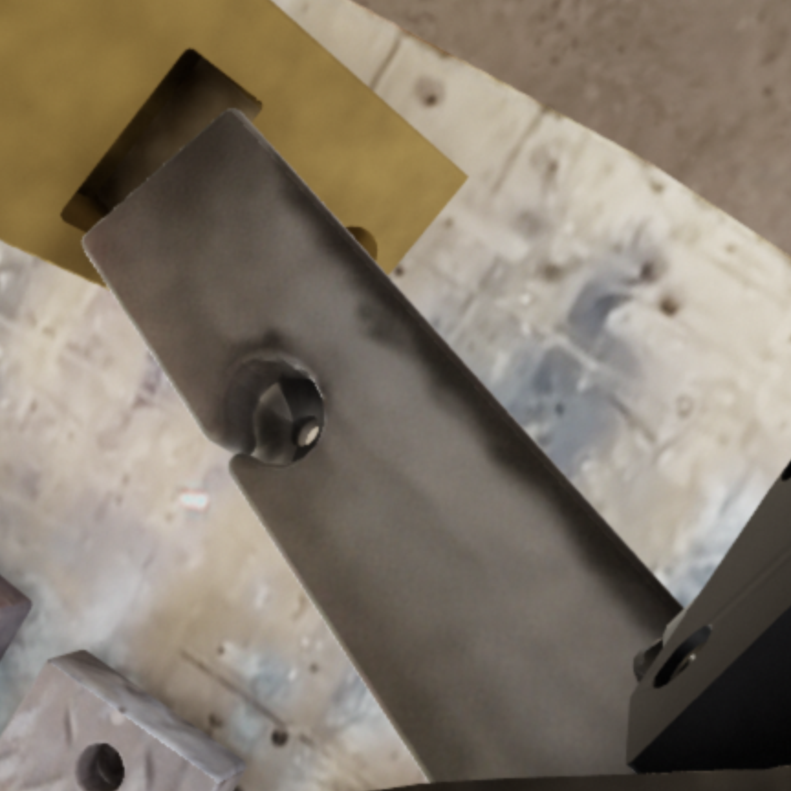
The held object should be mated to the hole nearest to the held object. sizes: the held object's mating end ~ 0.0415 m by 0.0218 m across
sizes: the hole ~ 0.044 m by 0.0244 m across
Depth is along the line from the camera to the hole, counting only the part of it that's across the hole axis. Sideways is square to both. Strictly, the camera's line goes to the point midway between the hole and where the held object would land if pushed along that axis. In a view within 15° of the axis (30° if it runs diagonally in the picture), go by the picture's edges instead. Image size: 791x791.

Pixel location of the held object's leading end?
(180, 197)

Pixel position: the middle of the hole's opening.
(164, 159)

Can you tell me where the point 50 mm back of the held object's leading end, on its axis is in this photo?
(302, 354)

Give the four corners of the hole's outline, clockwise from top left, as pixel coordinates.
(188, 45), (265, 104), (142, 261), (55, 218)

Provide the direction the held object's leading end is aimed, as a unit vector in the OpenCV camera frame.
[-0.57, -0.64, 0.51]

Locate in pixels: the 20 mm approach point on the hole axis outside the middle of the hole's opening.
(209, 207)

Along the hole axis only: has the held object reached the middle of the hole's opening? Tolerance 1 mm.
no

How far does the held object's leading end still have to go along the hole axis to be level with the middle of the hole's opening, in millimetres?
11.6 mm

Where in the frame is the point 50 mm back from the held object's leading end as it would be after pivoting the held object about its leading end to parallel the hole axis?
(309, 338)

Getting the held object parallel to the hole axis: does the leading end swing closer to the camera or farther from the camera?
farther

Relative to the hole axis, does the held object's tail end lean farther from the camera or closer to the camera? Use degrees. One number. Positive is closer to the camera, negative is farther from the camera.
-2

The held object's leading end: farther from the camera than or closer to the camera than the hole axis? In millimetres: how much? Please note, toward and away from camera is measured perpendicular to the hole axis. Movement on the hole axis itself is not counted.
farther, 0.5 mm

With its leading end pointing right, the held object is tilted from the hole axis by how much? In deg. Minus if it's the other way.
3

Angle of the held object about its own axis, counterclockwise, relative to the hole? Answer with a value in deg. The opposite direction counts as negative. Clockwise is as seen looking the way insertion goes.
-9

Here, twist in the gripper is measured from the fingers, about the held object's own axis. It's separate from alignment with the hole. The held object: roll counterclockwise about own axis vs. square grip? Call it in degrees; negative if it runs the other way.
-9

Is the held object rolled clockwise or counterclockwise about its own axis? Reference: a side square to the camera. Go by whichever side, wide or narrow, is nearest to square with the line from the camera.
counterclockwise

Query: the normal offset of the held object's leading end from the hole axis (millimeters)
2.9 mm
